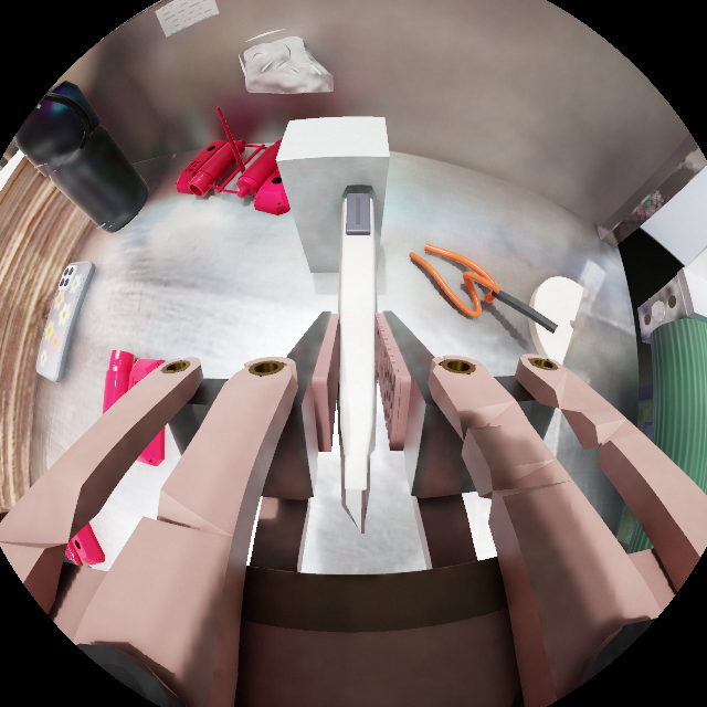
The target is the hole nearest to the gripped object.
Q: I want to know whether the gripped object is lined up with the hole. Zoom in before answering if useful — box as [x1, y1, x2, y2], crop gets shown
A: [290, 160, 430, 300]
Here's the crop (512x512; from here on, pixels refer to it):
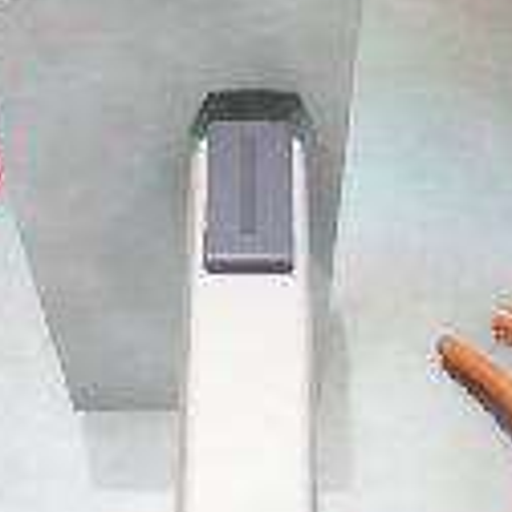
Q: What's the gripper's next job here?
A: It's lined up and straight, so push it straight in.
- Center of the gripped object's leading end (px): (247, 139)
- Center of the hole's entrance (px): (251, 117)
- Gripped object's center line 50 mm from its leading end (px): (245, 421)
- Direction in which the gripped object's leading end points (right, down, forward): [0.01, -0.97, 0.25]
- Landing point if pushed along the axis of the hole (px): (248, 118)
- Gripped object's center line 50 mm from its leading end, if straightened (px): (245, 425)
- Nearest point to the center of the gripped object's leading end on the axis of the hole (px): (251, 138)
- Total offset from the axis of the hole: 0.6 mm
